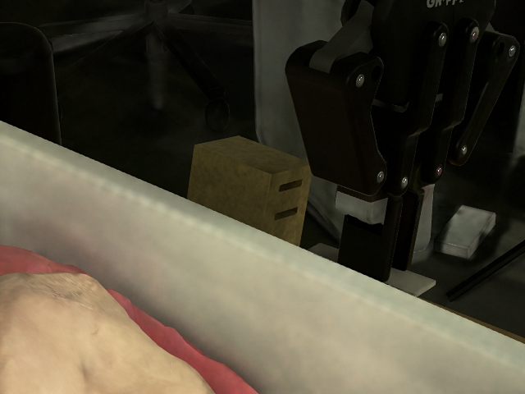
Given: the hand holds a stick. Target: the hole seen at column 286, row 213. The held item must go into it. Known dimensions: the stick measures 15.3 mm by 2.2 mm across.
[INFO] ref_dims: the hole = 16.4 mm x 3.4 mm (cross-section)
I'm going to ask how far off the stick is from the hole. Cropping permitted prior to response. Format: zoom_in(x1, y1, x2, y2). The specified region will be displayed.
zoom_in(190, 150, 410, 370)
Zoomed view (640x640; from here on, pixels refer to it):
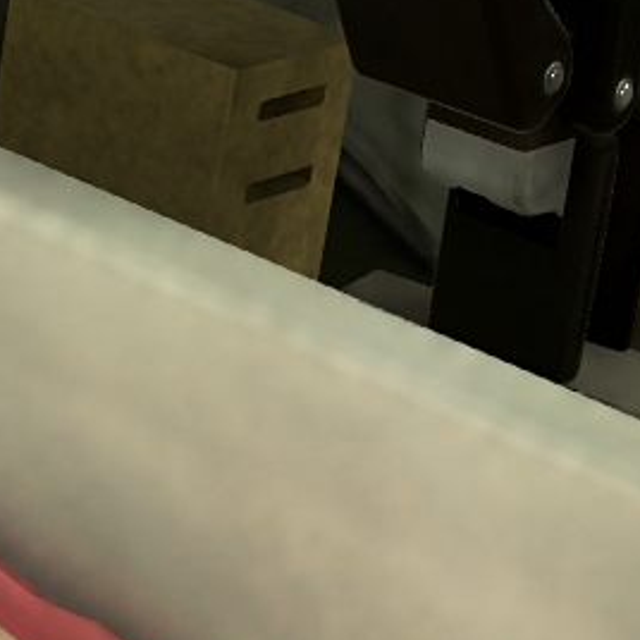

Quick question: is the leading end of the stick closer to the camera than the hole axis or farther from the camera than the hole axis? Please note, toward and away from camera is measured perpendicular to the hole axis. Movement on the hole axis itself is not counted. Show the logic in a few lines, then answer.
Leading end at [353, 285], hole at [278, 184]
Gap along the axis ≈ 21.0 mm
Pushed straight in, it lands at [238, 238]
Its miss has a component of 16.7 px closer to the camera
Scale that way ≈ 3.6 px/mm
Offset = 16.7 / 3.6 = 4.6 mm
Answer: Closer

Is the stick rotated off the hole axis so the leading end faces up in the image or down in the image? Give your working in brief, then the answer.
Leading end at [353, 285]
30 mm back along its center line: [527, 348]
If it were straight, that would be at [525, 357]
The difference has a component of 8.8 px up in the image
At about 7.19 px/mm, that's 8.8 / 7.19 = 1.2 mm
Its rear end leans asin(1.2 / 30) = 2° that way, so its leading end points down in the image
Answer: Down

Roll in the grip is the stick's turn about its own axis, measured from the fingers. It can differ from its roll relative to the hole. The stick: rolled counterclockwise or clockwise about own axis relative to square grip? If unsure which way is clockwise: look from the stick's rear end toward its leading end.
Counterclockwise
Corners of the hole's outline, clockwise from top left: [246, 184], [313, 164], [309, 185], [243, 205]
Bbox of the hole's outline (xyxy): [243, 164, 313, 205]
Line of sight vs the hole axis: 58°
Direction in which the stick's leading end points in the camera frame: [-0.79, -0.27, 0.56]
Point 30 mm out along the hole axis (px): [443, 251]
